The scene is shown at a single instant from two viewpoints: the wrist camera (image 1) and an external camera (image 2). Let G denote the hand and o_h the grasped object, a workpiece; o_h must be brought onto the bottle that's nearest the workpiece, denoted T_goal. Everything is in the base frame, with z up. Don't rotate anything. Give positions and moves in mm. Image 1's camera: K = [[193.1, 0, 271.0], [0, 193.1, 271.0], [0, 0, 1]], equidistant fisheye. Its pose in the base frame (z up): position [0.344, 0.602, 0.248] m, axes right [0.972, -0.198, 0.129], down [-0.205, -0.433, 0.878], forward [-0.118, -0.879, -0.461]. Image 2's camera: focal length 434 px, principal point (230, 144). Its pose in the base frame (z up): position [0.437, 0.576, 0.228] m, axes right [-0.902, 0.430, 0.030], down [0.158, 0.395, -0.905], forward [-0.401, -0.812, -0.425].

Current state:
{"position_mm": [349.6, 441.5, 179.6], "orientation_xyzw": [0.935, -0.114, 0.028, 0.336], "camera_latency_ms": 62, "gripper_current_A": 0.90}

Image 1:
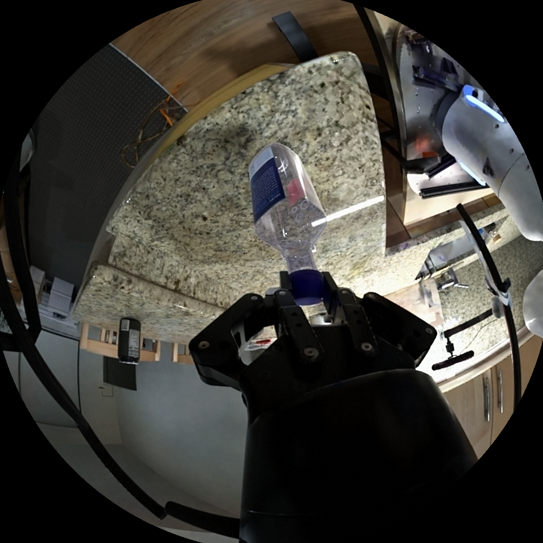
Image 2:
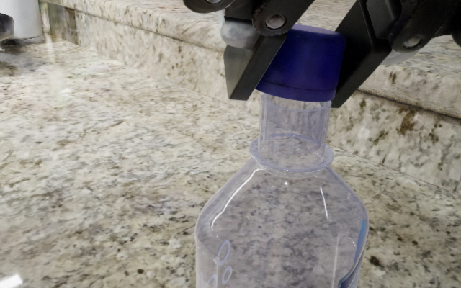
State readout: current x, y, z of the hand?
[349.6, 441.5, 179.6]
